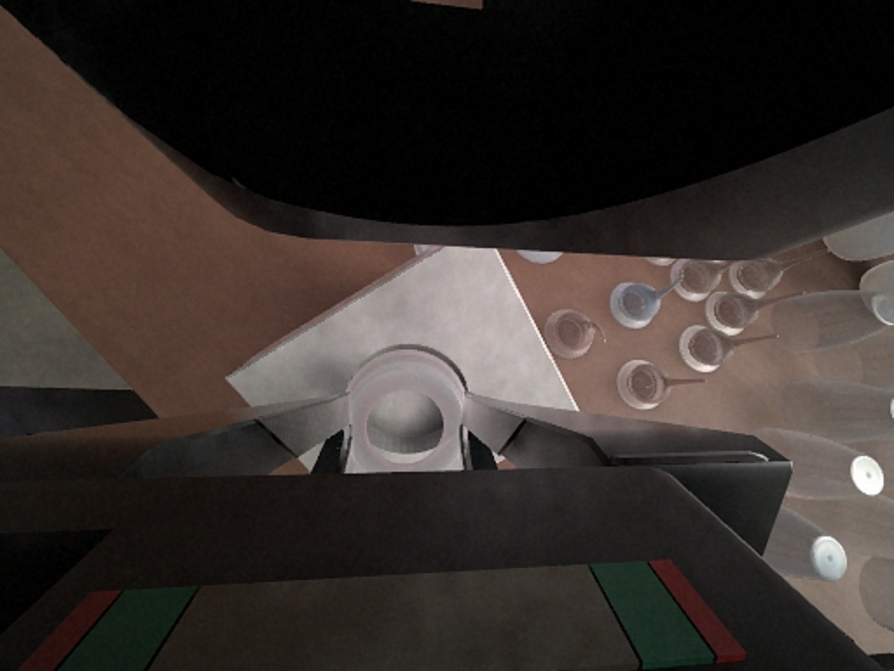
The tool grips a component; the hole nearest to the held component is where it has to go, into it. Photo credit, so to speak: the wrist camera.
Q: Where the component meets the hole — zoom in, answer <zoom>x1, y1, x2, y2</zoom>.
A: <zoom>280, 310, 510, 540</zoom>
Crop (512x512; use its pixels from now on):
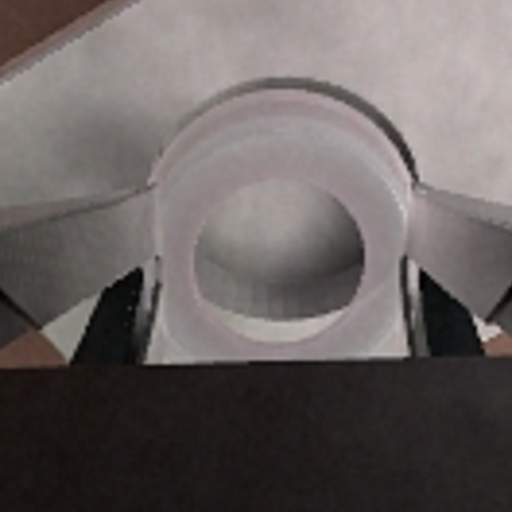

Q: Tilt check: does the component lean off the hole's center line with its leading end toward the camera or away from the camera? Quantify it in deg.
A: Away, 13°

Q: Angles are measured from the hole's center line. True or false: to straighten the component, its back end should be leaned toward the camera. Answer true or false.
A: false

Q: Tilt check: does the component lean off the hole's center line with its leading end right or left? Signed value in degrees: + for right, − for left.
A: 0

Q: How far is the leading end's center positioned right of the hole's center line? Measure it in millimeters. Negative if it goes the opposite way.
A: 0

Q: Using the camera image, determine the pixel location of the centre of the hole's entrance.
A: (286, 205)

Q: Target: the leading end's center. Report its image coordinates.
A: (282, 223)

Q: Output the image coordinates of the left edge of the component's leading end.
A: (143, 217)

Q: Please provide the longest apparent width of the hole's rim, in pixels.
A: 274 px

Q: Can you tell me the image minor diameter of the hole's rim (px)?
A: 243 px

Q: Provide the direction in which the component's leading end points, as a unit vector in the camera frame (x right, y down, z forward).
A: [-0.10, -0.08, 0.99]

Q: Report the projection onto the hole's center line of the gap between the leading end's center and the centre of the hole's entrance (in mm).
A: 6 mm

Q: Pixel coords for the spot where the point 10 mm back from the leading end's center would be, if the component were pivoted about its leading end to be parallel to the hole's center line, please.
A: (280, 257)

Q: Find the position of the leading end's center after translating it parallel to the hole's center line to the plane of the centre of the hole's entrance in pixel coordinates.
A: (284, 205)
